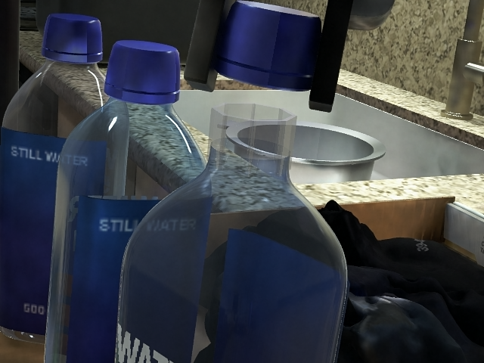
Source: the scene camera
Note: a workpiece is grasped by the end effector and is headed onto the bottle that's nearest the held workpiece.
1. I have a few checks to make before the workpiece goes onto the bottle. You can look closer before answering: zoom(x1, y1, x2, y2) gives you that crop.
zoom(200, 0, 370, 170)
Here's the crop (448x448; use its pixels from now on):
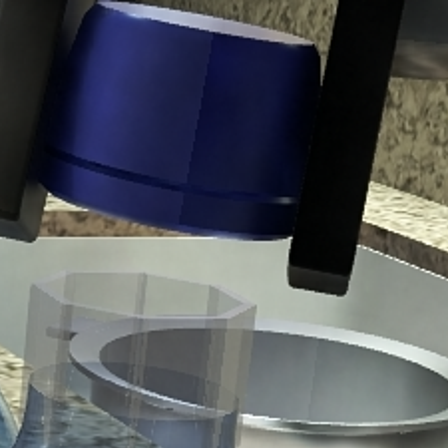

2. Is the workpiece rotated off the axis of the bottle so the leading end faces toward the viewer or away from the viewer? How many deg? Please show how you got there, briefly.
If it were straight, the workpiece would be seen about 80° from end-on
It's seen about 81° from end-on
Its top leans 81 - 80 = 1° away from the viewer, so its leading end points toward the viewer
So: Toward, 1°

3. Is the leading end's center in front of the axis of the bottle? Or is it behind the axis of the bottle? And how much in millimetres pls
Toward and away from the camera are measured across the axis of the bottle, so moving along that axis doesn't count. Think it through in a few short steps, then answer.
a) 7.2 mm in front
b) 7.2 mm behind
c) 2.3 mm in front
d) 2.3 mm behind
Leading end at (169, 209), bottle at (144, 293)
Gap along the axis ≈ 9.6 mm
Pushed straight on, it lands at (160, 290)
Its miss has a component of 4.1 px away from the viewer
Scale that way ≈ 1.78 px/mm
Offset = 4.1 / 1.78 = 2.3 mm
So: d

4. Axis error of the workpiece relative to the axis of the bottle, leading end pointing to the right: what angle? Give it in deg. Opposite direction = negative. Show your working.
Leading end at (169, 209)
20 mm back along its center line: (202, 36)
If it were straight, that would be at (187, 34)
The difference has a component of 15.0 px to the right
At about 8.86 px/mm, that's 15.0 / 8.86 = 1.7 mm
Its top leans asin(1.7 / 20) = 5° that way, so its leading end points to the left
So: -5
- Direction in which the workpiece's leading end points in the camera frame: [-0.18, 0.94, 0.28]
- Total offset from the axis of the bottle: 3.0 mm
